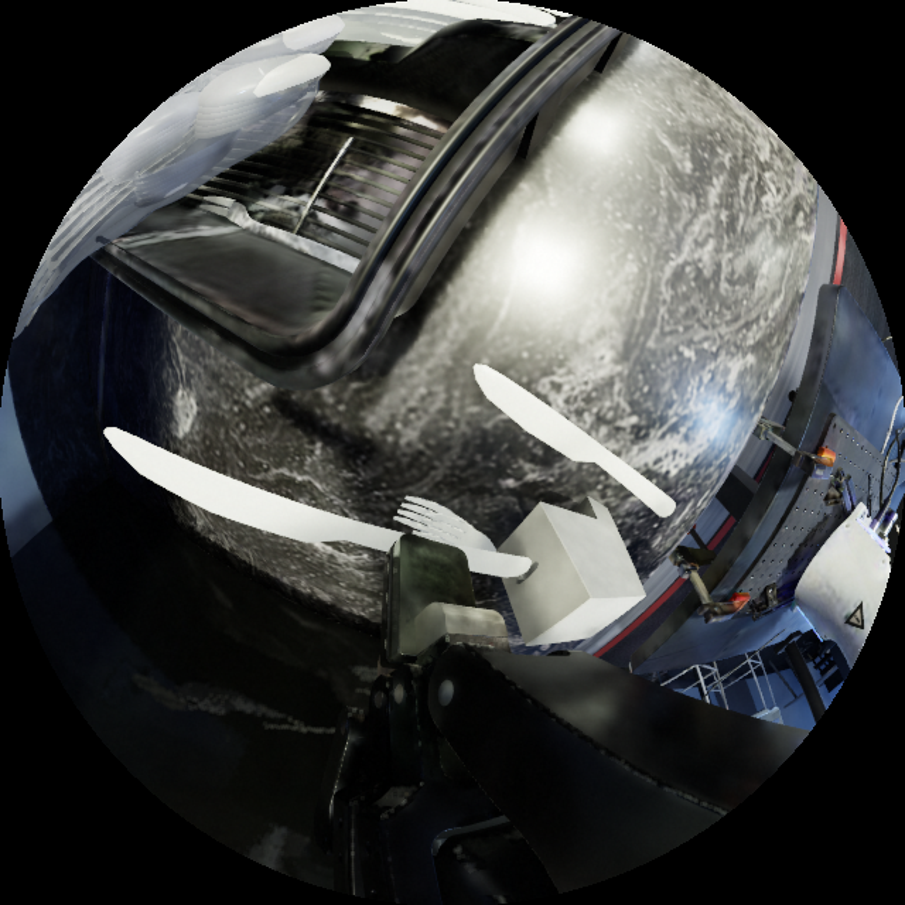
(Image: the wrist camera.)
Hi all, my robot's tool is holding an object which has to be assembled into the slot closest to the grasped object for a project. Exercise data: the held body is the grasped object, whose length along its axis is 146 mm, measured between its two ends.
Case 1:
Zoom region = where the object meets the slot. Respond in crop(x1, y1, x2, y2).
crop(440, 490, 590, 640)
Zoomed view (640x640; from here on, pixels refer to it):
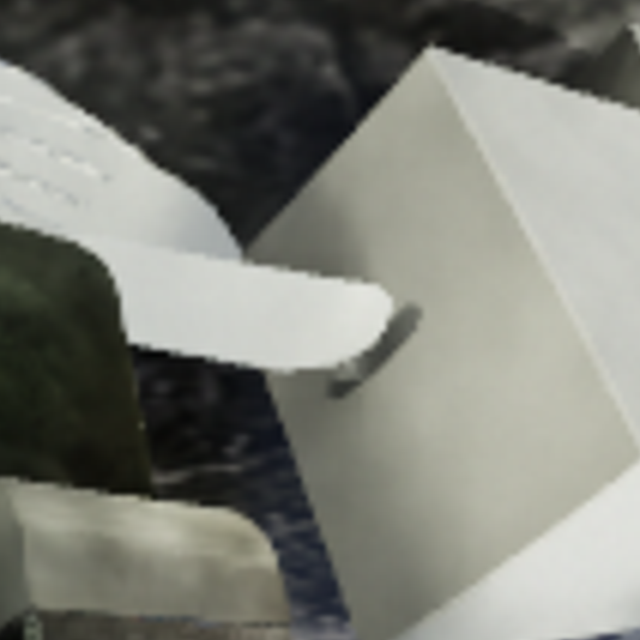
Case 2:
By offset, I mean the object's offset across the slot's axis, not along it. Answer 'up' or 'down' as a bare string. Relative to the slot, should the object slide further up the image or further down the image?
down
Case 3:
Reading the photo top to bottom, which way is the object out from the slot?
Toward the top
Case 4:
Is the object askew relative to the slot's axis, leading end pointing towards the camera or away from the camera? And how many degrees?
0.7° away
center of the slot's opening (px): [373, 355]
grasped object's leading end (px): [371, 336]
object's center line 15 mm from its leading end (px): [243, 317]
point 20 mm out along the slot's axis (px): [201, 334]
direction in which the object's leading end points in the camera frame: [0.84, 0.32, 0.43]
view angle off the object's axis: 45.5°
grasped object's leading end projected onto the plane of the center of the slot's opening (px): [393, 338]
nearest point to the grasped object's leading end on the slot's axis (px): [351, 353]
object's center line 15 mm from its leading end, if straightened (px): [242, 319]
